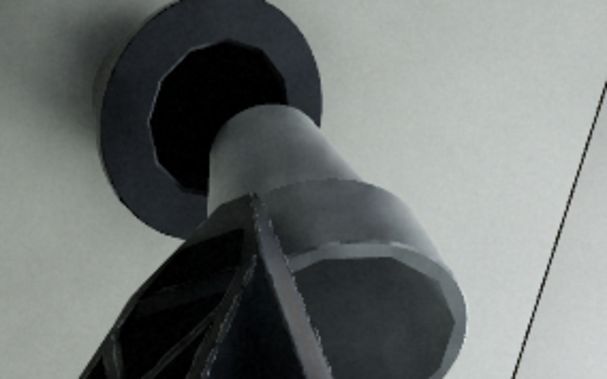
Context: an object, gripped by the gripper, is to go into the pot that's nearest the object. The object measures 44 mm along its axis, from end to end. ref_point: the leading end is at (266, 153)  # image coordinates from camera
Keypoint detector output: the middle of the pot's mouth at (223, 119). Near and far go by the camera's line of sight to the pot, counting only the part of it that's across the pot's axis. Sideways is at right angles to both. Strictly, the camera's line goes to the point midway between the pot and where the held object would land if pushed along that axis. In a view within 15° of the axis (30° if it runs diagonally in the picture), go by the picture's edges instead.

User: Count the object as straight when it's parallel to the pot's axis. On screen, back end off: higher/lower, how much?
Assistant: Lower, 24°
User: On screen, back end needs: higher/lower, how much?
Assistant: Higher, 24°
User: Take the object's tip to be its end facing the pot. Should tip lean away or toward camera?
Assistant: toward
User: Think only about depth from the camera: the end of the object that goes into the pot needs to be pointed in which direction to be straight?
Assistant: Toward the camera
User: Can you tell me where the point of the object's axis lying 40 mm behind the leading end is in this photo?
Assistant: (326, 326)
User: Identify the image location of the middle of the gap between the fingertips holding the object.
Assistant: (304, 292)
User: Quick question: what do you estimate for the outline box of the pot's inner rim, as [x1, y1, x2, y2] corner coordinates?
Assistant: [152, 43, 286, 194]
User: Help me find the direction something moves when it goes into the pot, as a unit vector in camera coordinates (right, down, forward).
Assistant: [-0.52, -0.18, 0.83]
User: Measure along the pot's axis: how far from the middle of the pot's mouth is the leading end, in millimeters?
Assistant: 16 mm
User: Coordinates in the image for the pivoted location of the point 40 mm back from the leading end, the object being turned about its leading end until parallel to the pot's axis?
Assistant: (441, 230)
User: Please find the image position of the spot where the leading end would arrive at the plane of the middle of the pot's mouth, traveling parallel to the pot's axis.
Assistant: (221, 134)
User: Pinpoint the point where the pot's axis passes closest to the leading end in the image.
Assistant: (268, 137)
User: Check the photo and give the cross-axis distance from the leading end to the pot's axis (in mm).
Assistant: 3 mm
